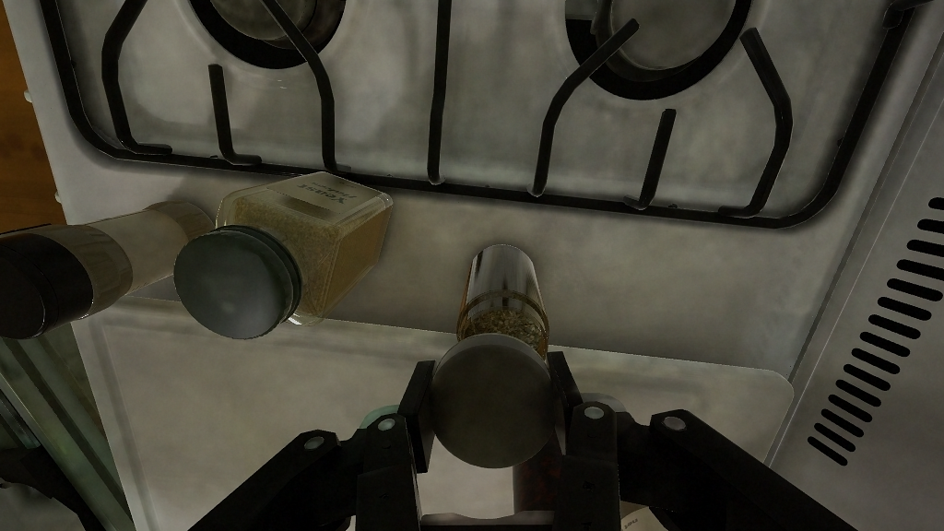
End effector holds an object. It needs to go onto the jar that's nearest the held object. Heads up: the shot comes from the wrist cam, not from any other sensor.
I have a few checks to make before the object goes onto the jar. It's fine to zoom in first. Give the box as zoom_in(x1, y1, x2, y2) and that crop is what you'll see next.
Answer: zoom_in(330, 250, 590, 510)
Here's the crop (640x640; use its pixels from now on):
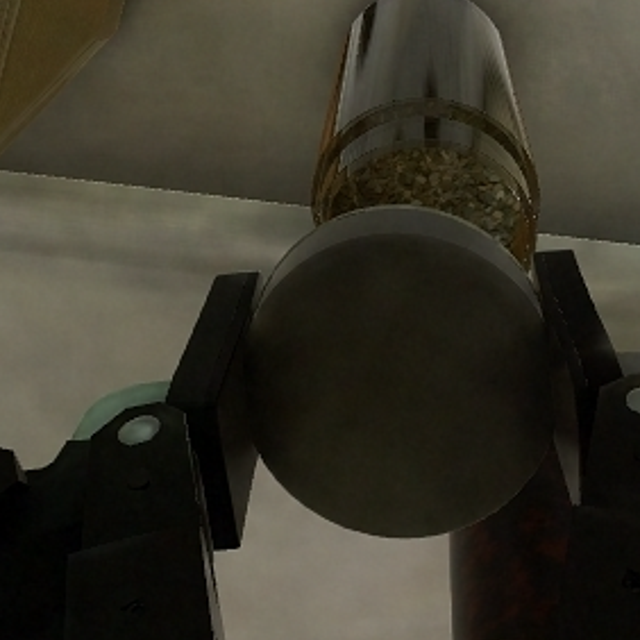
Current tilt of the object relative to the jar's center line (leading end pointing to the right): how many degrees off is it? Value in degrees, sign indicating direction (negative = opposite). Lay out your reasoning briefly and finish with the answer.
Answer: Leading end at (399, 347)
10 mm back along its center line: (398, 379)
If it were straight, that would be at (397, 393)
The difference has a component of 0.3 px to the right
At about 7.06 px/mm, that's 0.3 / 7.06 = 0.0 mm
Its tail end leans asin(0.0 / 10) = 0° that way
Final answer: 0
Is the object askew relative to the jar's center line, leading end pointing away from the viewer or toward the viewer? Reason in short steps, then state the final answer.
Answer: If it were straight, the object would be seen about 38° from end-on
It's seen about 25° from end-on
Its tail end leans 38 - 25 = 13° toward the viewer, so its leading end points away from the viewer
Final answer: Away
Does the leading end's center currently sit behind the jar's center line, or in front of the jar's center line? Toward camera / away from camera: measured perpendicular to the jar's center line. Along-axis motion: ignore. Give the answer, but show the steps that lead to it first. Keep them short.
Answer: Leading end at (399, 347), jar at (424, 239)
Gap along the axis ≈ 25.2 mm
Pushed straight on, it lands at (401, 255)
Its miss has a component of 16.4 px away from the viewer
Scale that way ≈ 4.88 px/mm
Offset = 16.4 / 4.88 = 3.4 mm
Final answer: Behind
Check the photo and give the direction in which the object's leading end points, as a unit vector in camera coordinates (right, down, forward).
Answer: [0.07, -0.11, 0.99]
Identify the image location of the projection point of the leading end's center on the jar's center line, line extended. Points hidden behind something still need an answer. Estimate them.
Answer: (426, 330)
